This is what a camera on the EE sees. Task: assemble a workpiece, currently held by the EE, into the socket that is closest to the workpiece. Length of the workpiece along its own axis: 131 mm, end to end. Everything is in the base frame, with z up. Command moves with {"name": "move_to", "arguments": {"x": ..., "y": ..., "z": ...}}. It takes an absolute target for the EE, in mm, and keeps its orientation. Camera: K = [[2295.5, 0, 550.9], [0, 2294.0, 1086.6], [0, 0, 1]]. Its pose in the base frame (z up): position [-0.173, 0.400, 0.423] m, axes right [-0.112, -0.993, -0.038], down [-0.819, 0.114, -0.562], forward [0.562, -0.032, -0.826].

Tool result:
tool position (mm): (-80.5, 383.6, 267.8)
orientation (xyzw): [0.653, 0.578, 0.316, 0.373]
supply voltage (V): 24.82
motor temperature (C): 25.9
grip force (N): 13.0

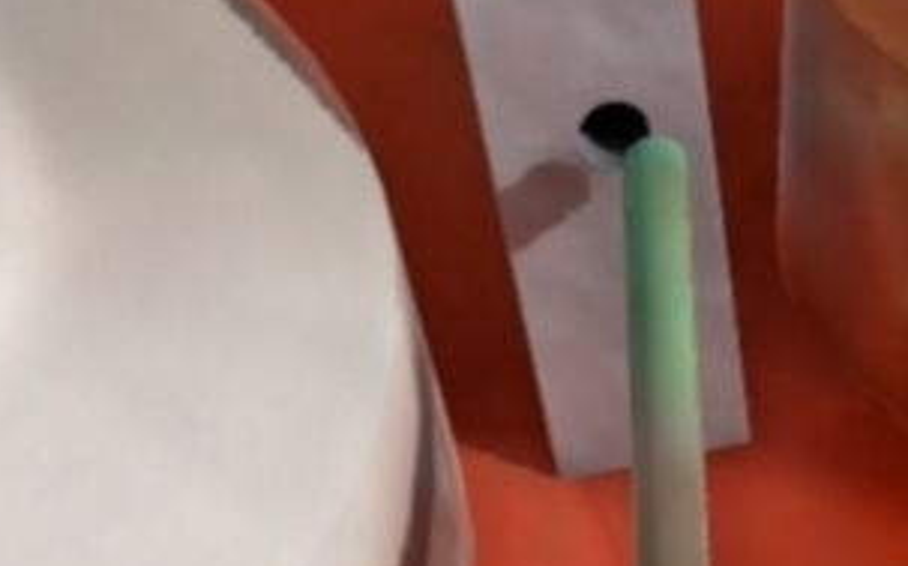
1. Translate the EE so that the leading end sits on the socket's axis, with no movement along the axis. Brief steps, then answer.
Now at (-80.5, 383.6, 267.8)
Move by (0.0, 3.3, -1.0)
x: -80.5 + 0.0 = -80.5
y: 383.6 + 3.3 = 386.9
z: 267.8 - 1.0 = 266.8
=> {"name": "move_to", "arguments": {"x": -80.5, "y": 386.9, "z": 266.8}}

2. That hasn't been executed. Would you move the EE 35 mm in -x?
{"name": "move_to", "arguments": {"x": -115.5, "y": 383.6, "z": 267.8}}
